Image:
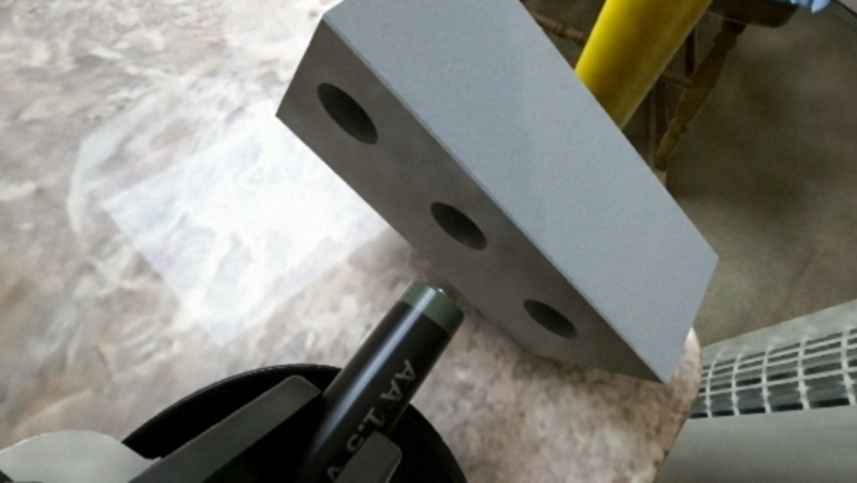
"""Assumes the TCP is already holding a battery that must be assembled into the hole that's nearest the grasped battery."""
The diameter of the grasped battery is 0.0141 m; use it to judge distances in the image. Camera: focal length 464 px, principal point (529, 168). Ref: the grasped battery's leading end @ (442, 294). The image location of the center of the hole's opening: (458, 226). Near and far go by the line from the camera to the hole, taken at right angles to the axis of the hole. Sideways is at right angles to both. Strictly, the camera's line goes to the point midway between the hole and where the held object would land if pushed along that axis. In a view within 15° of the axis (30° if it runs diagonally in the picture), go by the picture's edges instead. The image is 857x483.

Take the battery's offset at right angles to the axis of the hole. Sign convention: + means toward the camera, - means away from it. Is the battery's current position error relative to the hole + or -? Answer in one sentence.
The error is -.
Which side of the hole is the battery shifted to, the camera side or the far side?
The far side, 5.1 mm.
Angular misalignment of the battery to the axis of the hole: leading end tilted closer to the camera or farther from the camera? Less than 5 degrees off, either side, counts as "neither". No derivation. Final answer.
neither
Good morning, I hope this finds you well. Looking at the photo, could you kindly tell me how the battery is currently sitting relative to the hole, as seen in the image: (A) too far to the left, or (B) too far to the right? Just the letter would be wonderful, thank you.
B
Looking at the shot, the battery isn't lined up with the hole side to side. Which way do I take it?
Left
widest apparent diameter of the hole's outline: 70 px
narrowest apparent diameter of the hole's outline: 25 px
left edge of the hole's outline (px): (430, 205)
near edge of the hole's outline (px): (465, 215)
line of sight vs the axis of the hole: 69 degrees
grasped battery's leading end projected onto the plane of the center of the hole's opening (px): (475, 250)
